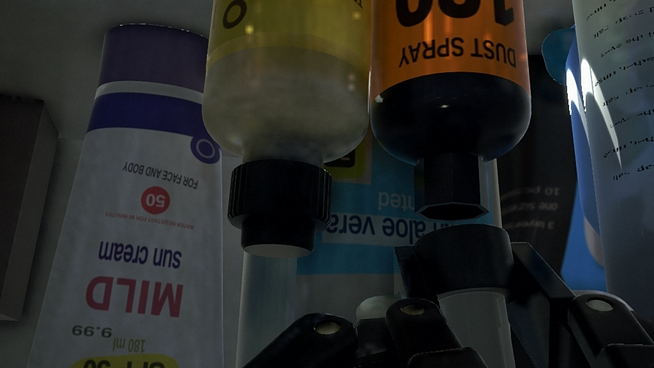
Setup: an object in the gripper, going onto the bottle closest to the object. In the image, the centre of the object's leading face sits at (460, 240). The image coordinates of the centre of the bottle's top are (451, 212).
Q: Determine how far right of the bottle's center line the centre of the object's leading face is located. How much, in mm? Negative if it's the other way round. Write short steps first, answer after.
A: Leading end at (460, 240), bottle at (451, 212)
Gap along the axis ≈ 8.2 mm
Pushed straight on, it lands at (459, 212)
Its miss has a component of 7.3 px right
Scale that way ≈ 3.6 px/mm
Offset = 7.3 / 3.6 = 2.0 mm
So: 2.0

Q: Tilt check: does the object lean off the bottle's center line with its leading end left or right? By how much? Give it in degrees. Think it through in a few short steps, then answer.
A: Leading end at (460, 240)
30 mm back along its center line: (477, 350)
If it were straight, that would be at (465, 352)
The difference has a component of 12.7 px right
At about 3.97 px/mm, that's 12.7 / 3.97 = 3.2 mm
Its back end leans asin(3.2 / 30) = 6° that way, so its leading end points left
So: 6 degrees left

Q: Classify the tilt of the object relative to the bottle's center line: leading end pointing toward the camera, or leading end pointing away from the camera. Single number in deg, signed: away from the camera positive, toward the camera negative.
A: 8

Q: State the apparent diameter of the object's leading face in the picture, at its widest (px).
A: 95

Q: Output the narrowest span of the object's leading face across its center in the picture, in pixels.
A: 32

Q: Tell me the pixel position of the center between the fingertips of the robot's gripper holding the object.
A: (457, 275)

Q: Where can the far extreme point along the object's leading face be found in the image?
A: (461, 255)

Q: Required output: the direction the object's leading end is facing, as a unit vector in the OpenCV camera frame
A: [-0.04, -0.89, 0.46]

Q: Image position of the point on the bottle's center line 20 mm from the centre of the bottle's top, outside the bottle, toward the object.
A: (454, 283)

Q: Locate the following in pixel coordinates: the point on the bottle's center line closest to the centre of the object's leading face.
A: (452, 240)
